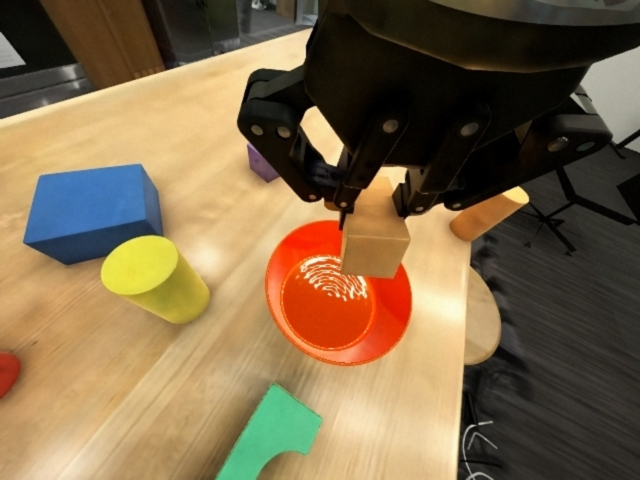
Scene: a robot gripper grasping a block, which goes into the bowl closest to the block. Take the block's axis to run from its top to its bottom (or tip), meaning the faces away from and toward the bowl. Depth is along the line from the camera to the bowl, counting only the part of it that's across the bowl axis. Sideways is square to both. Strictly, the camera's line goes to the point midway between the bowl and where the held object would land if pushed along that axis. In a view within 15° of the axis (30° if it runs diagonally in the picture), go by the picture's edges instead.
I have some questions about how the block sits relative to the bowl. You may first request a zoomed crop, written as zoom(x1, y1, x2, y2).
zoom(170, 130, 460, 420)
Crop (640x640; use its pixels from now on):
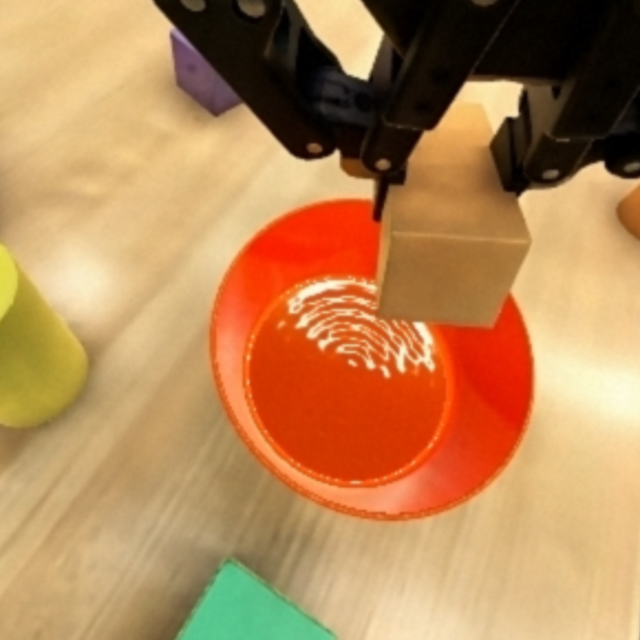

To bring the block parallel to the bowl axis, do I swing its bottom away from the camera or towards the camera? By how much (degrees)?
Away, 5.8°

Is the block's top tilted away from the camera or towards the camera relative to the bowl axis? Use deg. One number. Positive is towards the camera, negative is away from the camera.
-5.8

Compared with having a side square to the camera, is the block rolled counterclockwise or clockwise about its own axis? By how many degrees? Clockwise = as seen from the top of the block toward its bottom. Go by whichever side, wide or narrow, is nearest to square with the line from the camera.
Counterclockwise, 14.1°

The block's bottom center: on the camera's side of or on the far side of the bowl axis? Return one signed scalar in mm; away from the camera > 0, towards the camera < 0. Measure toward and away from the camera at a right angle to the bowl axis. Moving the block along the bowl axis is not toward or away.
34.0

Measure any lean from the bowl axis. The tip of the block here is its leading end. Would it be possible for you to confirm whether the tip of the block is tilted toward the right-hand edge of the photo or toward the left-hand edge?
It is tilted toward the right-hand edge.

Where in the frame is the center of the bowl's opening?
(379, 329)

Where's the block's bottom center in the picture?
(424, 243)

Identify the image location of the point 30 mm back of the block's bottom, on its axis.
(440, 179)

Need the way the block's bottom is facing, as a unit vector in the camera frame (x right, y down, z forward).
[-0.03, 0.71, 0.70]

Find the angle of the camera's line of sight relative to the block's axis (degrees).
47.0°

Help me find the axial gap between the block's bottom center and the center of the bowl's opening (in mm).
13.5 mm

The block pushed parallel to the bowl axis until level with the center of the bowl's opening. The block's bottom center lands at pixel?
(412, 261)

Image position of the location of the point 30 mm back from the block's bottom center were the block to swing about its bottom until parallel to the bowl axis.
(455, 193)
